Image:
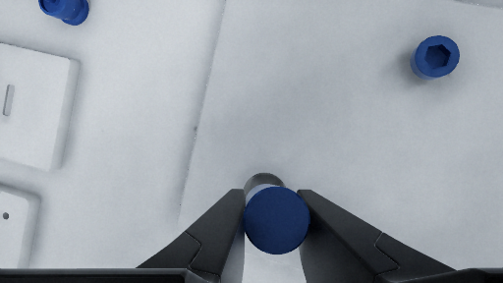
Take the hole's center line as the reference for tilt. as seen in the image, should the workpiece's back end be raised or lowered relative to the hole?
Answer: it should be lowered.
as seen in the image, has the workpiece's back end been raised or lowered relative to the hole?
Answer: it's been raised.
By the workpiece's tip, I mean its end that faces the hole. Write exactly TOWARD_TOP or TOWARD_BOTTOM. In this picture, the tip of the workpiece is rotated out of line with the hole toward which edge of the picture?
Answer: TOWARD_BOTTOM
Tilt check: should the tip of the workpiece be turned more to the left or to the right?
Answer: right
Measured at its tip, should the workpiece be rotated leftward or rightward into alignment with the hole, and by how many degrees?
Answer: Rightward, 11.8°
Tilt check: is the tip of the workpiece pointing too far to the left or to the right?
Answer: left
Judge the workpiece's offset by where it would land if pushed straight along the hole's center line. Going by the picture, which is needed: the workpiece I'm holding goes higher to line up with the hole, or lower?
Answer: higher
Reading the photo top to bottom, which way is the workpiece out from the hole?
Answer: Toward the bottom
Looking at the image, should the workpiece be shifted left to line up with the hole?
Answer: Yes
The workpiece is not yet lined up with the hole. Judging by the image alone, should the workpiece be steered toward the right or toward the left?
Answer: Toward the left
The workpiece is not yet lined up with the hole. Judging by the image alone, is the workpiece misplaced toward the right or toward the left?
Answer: Toward the right
